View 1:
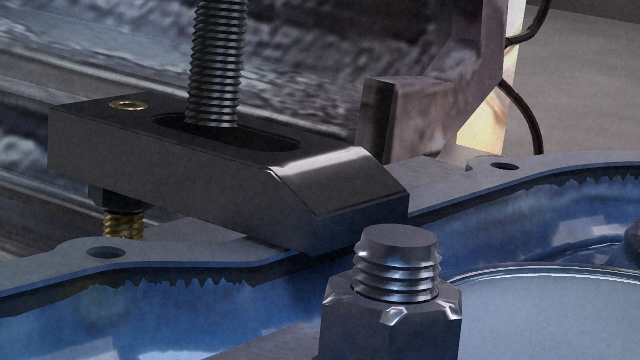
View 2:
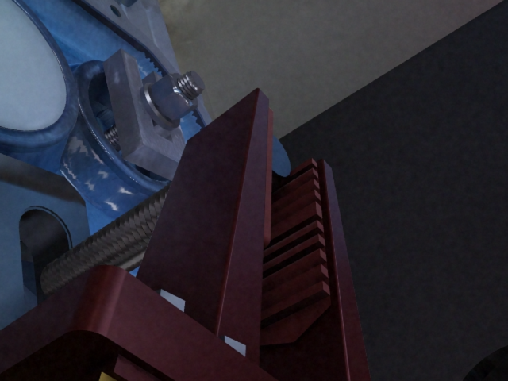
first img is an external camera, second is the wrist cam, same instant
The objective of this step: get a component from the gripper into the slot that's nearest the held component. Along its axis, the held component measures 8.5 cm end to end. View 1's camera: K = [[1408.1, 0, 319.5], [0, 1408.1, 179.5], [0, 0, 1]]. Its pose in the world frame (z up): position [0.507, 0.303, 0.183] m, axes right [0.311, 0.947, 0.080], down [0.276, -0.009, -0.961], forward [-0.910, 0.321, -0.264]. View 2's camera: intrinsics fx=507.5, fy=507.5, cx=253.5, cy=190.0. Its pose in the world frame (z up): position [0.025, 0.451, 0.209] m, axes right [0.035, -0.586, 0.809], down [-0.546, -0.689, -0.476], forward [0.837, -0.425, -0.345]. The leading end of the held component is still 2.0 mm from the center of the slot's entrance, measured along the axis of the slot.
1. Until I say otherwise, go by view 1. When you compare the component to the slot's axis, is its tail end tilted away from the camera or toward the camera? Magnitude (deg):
away, 8.6°
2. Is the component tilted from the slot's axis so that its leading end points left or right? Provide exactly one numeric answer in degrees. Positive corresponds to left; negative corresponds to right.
1.7
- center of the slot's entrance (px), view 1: [223, 131]
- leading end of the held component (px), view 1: [210, 123]
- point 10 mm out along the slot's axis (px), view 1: [225, 96]
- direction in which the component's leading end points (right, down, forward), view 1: [-0.10, 0.99, 0.12]
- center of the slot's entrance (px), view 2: [50, 277]
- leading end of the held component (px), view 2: [62, 283]
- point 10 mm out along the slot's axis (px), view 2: [72, 263]
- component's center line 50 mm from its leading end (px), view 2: [171, 216]
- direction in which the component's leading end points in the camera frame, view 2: [-0.76, 0.44, 0.48]
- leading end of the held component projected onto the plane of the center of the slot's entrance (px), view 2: [58, 285]
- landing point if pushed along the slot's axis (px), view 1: [210, 130]
